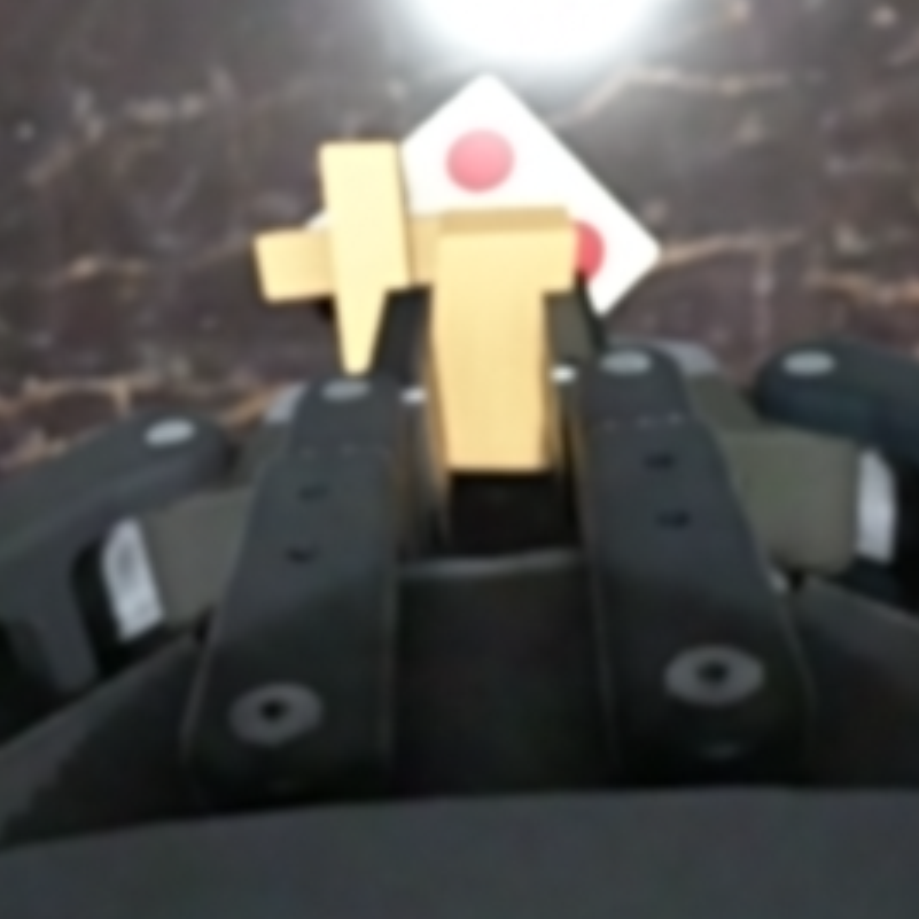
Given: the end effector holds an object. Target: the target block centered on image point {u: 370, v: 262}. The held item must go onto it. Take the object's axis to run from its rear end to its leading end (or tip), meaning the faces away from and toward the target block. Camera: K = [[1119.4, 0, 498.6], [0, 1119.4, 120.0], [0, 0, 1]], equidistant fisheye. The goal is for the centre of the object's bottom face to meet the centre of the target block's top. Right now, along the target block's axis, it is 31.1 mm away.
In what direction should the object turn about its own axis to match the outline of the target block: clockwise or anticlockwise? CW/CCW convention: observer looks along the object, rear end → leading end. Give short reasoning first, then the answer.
Across its leading end, its midline runs from (437, 310) to (559, 318)
Matched to the target block, that would run from (437, 320) to (559, 308)
So it's rolled about 10° clockwise
So: anticlockwise

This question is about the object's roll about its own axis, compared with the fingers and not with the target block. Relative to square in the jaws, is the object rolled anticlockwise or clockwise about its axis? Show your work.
Across its leading end, its midline runs from (437, 310) to (559, 318)
Square in the fingers, that would run from (437, 319) to (559, 309)
So it's rolled about 10° clockwise
So: clockwise

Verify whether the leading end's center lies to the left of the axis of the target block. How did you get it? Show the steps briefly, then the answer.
Leading end at (498, 314), target block at (370, 262)
Gap along the axis ≈ 31.1 mm
Pushed straight on, it lands at (499, 287)
Its miss has a component of 129.9 px to the right
Scale that way ≈ 5.7 px/mm
Offset = 129.9 / 5.7 = 22.8 mm
So: no

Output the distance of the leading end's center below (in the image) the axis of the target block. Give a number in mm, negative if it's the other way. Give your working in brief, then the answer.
Leading end at (498, 314), target block at (370, 262)
Gap along the axis ≈ 31.1 mm
Pushed straight on, it lands at (499, 287)
Its miss has a component of 24.7 px toward the bottom of the picture
Scale that way ≈ 5.65 px/mm
Offset = 24.7 / 5.65 = 4.4 mm
So: +4.4

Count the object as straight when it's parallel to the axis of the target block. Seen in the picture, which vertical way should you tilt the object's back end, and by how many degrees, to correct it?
Up, 14°

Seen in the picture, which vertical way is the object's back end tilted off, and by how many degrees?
Down, 14°

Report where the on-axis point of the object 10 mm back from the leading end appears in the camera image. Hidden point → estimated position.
(498, 342)

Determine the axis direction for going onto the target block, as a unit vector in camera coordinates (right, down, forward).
[0.01, 0.02, 1.00]

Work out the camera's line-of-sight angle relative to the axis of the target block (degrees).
9°

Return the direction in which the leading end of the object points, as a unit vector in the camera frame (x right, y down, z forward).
[0.00, -0.22, 0.98]
